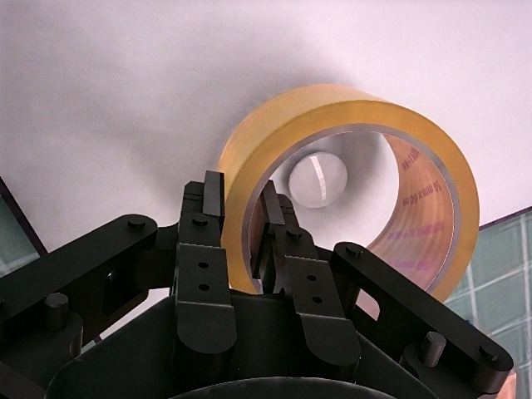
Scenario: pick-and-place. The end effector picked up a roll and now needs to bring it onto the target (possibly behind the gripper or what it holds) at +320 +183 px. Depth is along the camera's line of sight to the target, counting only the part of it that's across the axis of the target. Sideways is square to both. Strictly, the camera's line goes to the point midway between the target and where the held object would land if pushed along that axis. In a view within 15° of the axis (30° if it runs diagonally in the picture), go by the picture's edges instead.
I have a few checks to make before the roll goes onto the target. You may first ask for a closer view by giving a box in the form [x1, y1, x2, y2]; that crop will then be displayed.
[190, 0, 510, 320]
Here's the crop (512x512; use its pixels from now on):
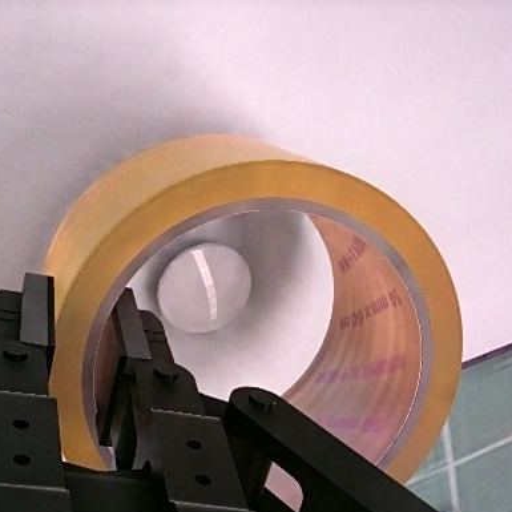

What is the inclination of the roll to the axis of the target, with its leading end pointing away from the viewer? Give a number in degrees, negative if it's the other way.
13
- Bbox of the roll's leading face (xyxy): [39, 134, 367, 455]
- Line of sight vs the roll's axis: 21°
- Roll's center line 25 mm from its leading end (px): (227, 332)
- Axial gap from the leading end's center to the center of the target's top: 11.3 mm
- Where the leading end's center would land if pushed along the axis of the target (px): (193, 287)
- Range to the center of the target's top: 25.8 cm

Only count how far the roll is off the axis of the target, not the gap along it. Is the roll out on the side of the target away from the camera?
No

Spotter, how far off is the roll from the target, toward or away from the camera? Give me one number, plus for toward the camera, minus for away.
+5.1 mm
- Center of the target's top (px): (208, 294)
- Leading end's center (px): (206, 304)
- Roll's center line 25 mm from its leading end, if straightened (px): (238, 347)
